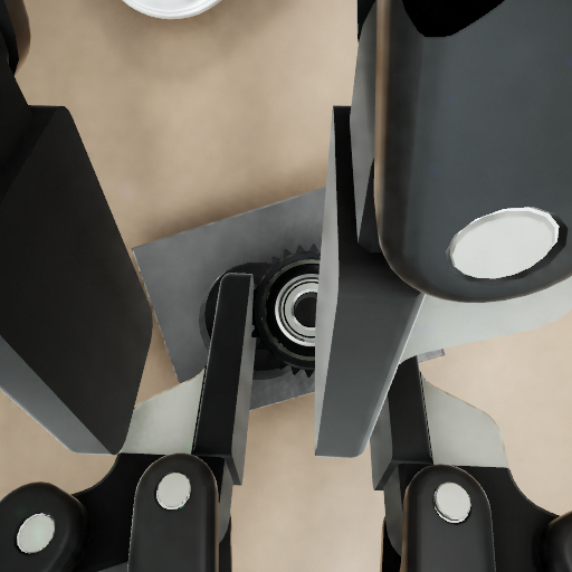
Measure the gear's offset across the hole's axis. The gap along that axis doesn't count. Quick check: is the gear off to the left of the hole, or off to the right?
It's off to the right.
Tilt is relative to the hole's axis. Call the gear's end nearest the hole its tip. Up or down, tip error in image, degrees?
Down 14°
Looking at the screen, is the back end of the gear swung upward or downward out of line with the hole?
upward
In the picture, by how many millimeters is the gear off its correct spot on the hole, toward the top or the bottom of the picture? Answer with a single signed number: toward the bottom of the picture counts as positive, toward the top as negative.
-3.3 mm
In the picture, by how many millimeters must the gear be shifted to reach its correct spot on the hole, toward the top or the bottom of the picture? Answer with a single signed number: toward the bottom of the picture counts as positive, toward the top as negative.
+3.3 mm
